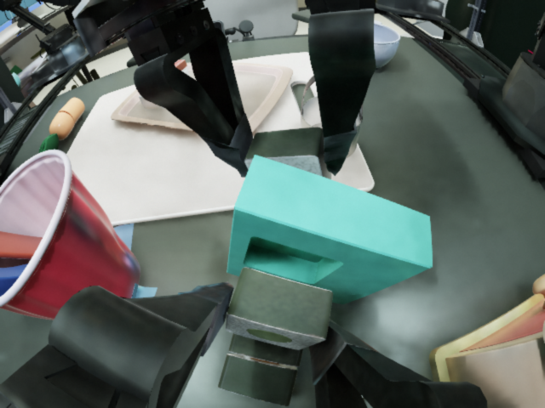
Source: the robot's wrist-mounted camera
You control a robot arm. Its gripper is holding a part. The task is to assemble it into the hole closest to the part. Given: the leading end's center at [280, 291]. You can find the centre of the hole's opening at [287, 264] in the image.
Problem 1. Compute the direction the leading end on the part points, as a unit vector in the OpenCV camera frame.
[0.23, -0.74, 0.63]
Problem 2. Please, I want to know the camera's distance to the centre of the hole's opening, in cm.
12.1 cm
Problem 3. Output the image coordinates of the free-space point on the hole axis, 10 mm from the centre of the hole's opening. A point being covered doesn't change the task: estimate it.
[282, 284]
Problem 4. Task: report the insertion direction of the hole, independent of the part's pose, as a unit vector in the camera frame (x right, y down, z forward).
[0.24, -0.82, 0.53]
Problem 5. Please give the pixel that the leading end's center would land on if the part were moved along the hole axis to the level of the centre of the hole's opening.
[286, 264]
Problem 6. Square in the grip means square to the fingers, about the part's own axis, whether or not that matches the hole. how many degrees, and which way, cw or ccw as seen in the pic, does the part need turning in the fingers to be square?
5° cw
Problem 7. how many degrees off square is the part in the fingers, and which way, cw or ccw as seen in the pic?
5° ccw
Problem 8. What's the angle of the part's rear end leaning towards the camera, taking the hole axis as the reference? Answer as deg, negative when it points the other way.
7
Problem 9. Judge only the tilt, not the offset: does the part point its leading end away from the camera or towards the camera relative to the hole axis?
away
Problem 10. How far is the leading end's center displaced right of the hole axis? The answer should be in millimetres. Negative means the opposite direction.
0
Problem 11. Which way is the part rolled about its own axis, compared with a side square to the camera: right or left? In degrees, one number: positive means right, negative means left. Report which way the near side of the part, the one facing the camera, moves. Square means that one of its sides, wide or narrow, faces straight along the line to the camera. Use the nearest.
7
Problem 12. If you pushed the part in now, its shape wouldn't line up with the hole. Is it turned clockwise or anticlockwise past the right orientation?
It's turned anticlockwise past it.
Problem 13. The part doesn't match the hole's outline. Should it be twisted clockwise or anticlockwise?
clockwise
